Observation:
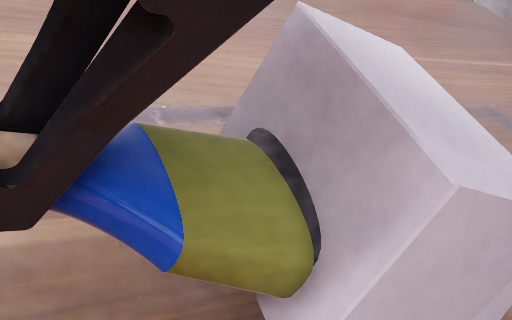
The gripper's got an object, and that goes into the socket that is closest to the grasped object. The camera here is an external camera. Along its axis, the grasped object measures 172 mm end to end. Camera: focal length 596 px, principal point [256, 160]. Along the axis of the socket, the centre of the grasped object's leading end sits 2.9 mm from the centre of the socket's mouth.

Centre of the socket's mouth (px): [271, 201]
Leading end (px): [259, 212]
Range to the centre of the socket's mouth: 17.5 cm
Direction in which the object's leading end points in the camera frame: [0.75, 0.15, 0.64]
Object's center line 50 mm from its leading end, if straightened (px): [95, 182]
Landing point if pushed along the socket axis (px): [267, 214]
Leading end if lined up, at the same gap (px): [263, 199]
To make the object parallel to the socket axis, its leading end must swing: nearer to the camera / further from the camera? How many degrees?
Nearer, 6°
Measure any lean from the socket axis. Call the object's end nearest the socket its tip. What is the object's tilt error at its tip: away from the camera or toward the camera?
The tip is off by 6° away from the camera.
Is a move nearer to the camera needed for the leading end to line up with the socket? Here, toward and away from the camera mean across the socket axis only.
Yes
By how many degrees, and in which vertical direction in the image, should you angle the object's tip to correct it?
2° down
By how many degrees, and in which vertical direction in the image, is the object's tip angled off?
2° up
